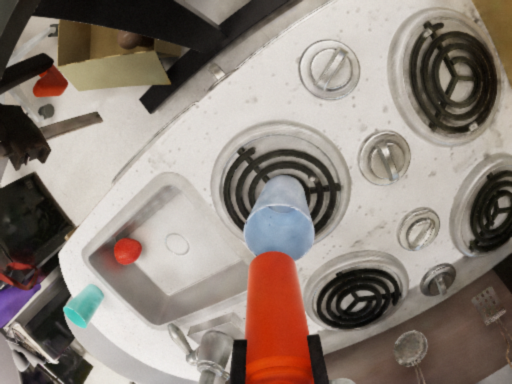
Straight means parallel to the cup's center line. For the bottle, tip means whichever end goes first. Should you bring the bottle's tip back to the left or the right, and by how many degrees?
The right, 6.9°
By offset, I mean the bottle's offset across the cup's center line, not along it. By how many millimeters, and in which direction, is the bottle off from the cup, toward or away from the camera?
23.2 mm away from the camera
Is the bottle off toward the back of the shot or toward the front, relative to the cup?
Toward the back
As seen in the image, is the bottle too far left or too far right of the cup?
Too far left
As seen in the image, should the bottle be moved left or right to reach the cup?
Right
